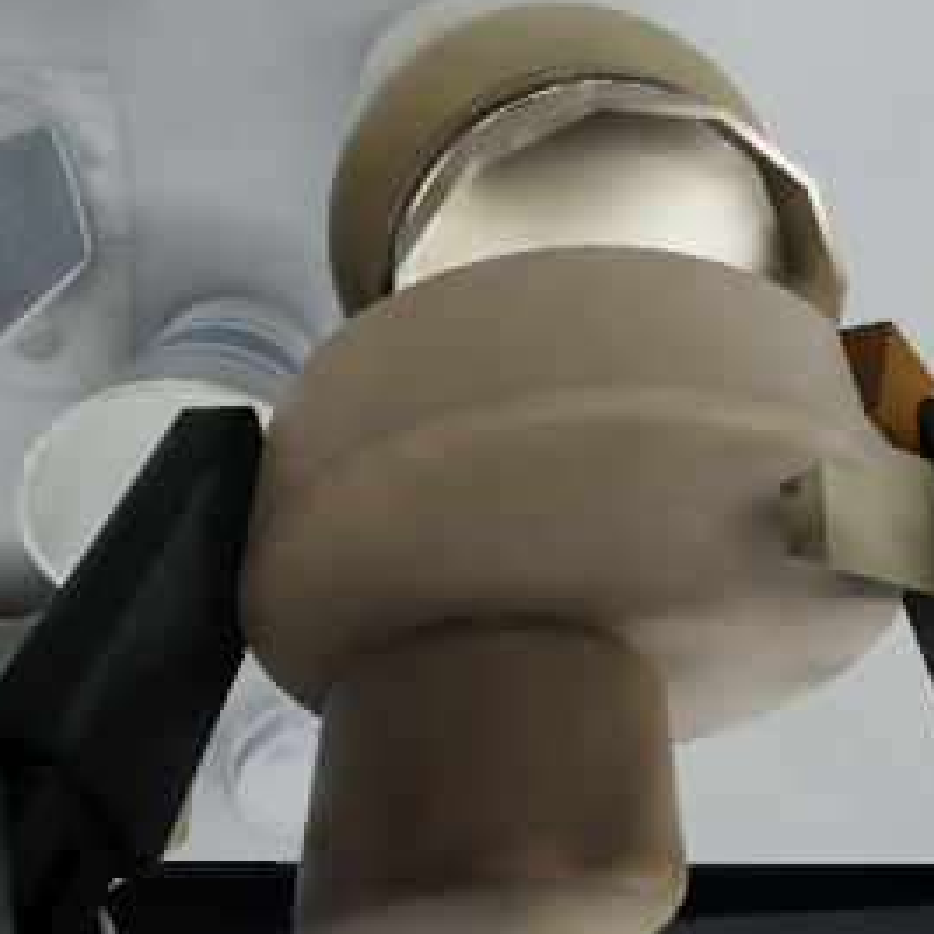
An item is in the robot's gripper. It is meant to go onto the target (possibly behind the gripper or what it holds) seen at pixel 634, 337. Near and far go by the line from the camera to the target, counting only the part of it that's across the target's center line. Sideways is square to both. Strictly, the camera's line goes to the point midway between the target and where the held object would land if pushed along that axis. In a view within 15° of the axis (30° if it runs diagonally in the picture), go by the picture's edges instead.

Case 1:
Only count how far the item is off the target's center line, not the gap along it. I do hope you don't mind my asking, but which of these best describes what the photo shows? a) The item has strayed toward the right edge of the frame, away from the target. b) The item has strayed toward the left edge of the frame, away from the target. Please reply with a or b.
b
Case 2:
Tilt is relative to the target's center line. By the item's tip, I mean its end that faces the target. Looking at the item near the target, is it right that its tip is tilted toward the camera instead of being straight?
Yes
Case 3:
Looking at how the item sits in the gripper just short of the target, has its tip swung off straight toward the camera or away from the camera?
Its tip has swung 14° toward the camera.
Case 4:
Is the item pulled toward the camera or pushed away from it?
pushed
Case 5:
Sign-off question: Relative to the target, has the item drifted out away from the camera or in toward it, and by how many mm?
Out away from the camera, 7.0 mm
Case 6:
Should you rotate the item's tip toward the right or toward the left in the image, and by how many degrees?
Toward the left, 16°
